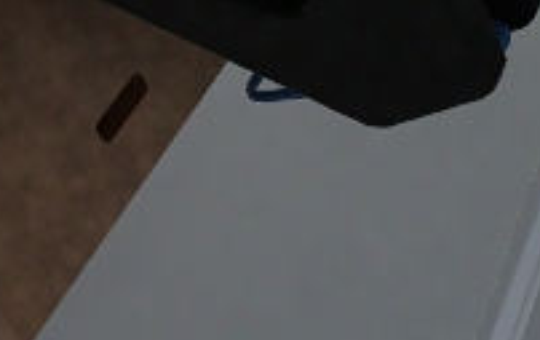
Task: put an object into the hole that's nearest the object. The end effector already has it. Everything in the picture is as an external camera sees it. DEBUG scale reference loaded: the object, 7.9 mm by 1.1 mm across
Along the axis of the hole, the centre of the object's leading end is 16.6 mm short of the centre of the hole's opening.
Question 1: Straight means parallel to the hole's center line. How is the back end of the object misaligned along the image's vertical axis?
Tilted down
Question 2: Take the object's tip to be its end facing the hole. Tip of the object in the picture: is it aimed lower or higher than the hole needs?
higher
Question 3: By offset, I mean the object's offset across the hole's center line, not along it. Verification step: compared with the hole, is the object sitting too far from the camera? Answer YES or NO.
YES
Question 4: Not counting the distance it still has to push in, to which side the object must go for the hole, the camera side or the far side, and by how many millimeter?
To the camera side, 0.6 mm.
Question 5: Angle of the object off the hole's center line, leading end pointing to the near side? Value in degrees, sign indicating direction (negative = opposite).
-4
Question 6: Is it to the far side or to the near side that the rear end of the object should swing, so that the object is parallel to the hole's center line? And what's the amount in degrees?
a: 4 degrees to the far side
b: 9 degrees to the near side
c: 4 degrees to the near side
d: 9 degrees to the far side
a
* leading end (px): (253, 77)
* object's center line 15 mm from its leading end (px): (380, 58)
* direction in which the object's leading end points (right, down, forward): [-0.66, 0.06, 0.74]
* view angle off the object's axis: 46 degrees
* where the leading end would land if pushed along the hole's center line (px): (126, 106)
